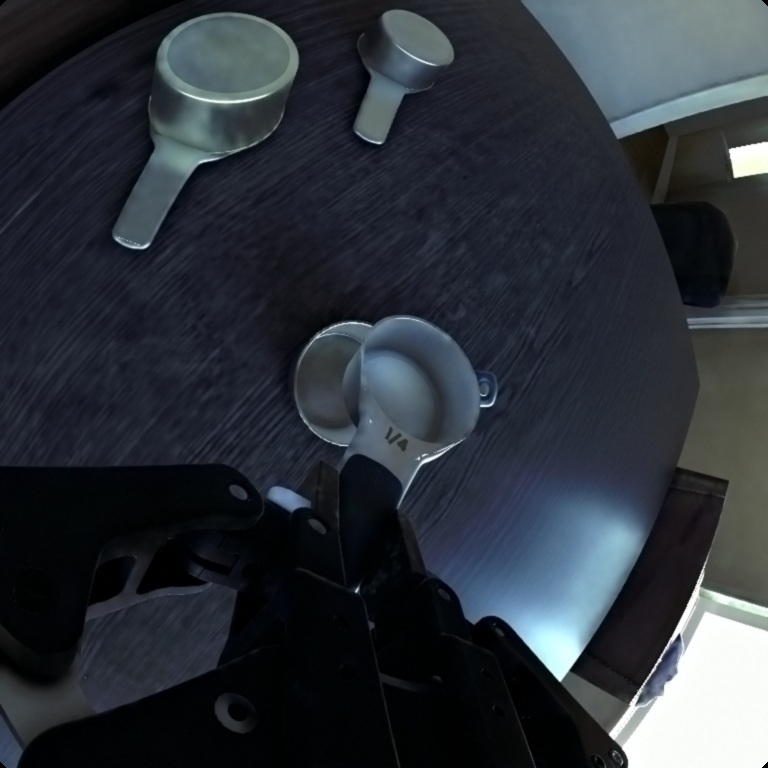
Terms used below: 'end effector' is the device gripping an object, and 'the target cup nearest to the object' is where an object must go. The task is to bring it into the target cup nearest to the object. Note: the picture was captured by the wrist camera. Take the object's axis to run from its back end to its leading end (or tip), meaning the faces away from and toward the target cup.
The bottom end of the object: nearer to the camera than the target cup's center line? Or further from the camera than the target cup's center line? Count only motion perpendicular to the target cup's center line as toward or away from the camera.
Further
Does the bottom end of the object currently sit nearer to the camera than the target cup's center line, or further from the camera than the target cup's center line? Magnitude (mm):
8.8 mm further
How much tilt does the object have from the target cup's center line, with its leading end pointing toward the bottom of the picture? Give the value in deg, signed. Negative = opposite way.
28
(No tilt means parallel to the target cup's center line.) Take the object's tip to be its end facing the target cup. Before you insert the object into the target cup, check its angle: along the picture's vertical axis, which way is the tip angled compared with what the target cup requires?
Down
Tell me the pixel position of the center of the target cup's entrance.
(355, 383)
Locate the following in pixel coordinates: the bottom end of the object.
(395, 399)
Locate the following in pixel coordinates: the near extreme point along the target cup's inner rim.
(297, 374)
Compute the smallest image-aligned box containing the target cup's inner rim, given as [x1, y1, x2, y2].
[296, 323, 407, 443]
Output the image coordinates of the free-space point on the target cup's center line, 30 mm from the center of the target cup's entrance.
(383, 387)
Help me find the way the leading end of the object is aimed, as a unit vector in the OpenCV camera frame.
[-0.49, 0.41, 0.77]
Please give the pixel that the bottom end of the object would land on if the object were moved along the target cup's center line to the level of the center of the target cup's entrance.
(369, 394)
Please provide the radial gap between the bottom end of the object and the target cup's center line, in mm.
9.8
